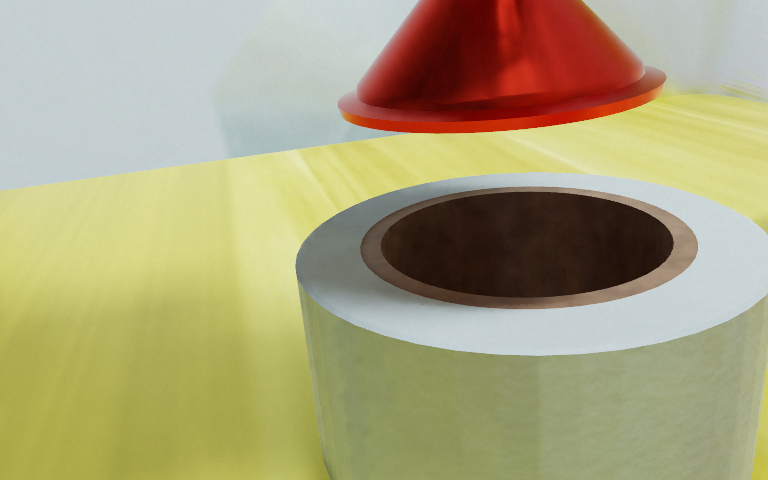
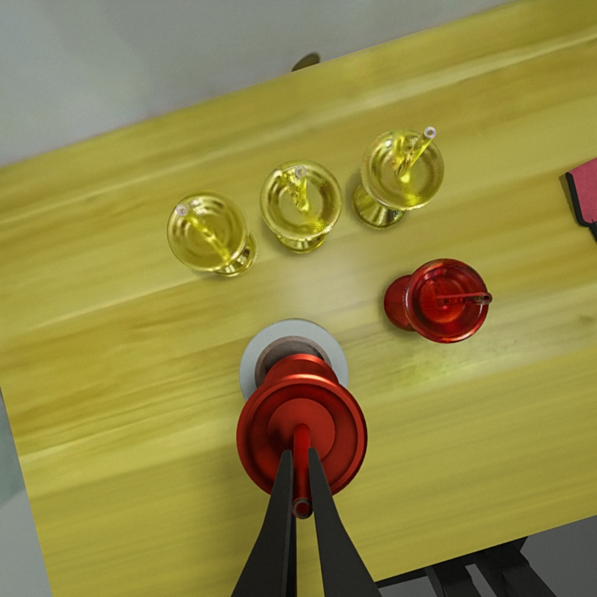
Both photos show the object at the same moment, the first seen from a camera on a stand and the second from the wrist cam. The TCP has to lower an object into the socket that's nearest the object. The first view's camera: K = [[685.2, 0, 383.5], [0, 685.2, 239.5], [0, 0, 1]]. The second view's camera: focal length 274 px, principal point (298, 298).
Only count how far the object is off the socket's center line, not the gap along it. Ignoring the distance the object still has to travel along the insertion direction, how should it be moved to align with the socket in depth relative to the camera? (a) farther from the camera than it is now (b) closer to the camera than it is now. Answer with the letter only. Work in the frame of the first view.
a
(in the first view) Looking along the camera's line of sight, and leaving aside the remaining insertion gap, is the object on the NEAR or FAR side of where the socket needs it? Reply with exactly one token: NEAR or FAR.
NEAR
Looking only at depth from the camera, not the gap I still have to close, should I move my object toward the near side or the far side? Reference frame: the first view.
Toward the far side.
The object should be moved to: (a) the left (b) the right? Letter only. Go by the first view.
b
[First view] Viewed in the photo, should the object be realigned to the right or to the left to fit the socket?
Right
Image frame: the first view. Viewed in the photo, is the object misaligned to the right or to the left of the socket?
Left
